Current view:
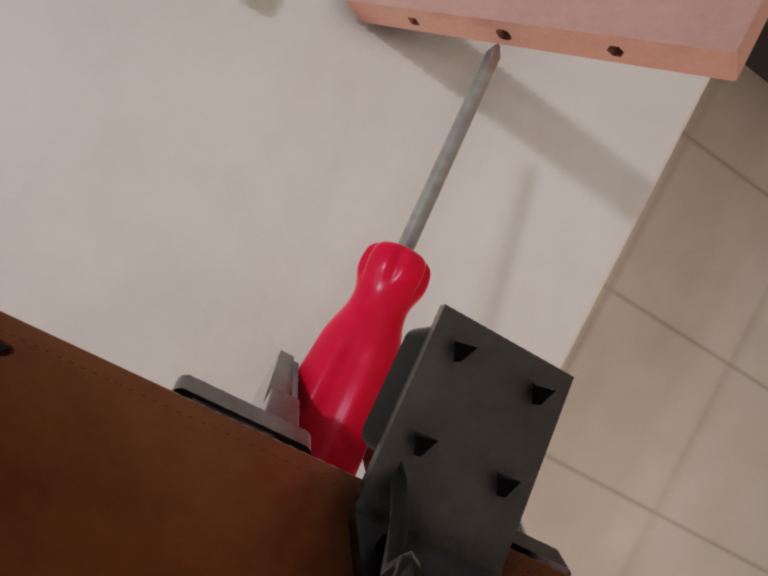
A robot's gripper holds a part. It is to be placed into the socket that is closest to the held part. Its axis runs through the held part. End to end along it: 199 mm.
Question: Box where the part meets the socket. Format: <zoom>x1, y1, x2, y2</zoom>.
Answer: <zoom>420, 0, 560, 140</zoom>
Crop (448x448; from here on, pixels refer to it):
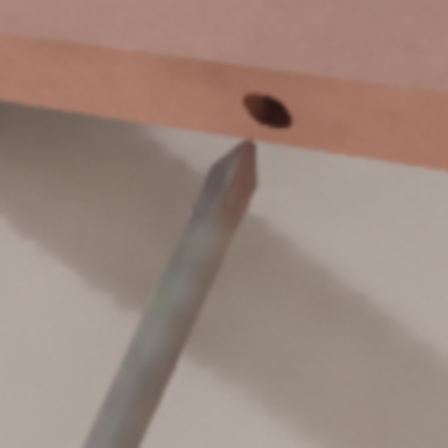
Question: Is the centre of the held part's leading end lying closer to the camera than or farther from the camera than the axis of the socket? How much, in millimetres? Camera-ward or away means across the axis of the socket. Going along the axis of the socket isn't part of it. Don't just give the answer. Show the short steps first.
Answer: Leading end at (249, 143), socket at (267, 111)
Gap along the axis ≈ 5.5 mm
Pushed straight in, it lands at (270, 102)
Its miss has a component of 8.8 px closer to the camera
Scale that way ≈ 4.4 px/mm
Offset = 8.8 / 4.4 = 2.0 mm
Answer: closer, 2.0 mm
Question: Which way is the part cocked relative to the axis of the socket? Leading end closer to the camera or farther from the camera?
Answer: farther
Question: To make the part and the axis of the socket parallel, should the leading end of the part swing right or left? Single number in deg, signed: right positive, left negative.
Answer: 3
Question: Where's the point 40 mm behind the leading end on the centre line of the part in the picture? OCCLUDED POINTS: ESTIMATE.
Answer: (126, 411)
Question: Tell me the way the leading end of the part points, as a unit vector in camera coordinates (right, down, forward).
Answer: [0.40, -0.87, 0.30]
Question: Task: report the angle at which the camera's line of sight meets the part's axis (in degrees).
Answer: 48 degrees
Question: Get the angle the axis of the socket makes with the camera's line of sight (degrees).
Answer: 62 degrees
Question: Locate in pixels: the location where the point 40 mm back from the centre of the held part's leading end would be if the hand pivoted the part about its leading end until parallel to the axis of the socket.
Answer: (92, 440)
